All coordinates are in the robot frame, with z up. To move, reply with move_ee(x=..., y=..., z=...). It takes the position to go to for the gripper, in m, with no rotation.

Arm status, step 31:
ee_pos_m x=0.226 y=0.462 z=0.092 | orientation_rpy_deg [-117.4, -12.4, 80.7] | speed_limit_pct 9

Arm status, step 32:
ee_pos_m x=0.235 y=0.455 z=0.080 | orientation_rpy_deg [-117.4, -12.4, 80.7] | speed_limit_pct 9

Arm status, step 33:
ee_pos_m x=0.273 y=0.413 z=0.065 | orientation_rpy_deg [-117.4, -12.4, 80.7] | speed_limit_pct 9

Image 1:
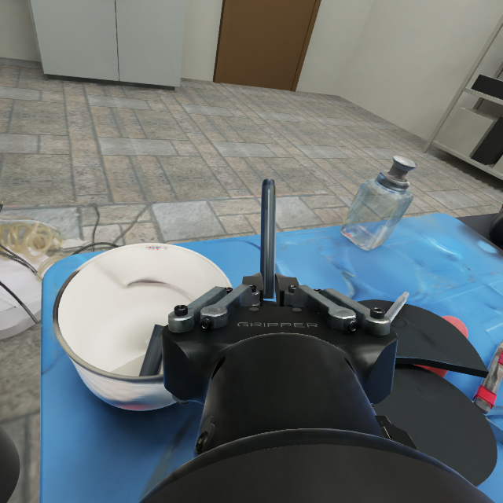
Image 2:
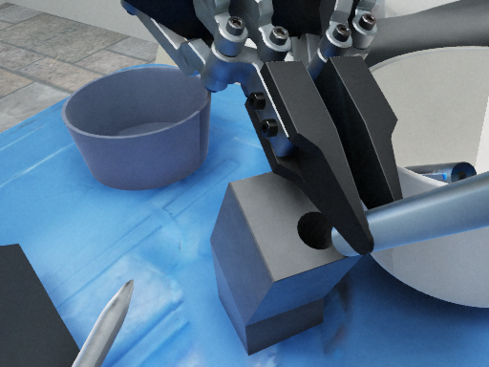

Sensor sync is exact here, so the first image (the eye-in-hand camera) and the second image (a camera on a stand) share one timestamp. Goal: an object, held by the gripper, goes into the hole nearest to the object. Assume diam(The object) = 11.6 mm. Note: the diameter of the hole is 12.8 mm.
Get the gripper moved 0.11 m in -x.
move_ee(x=0.163, y=0.413, z=0.065)
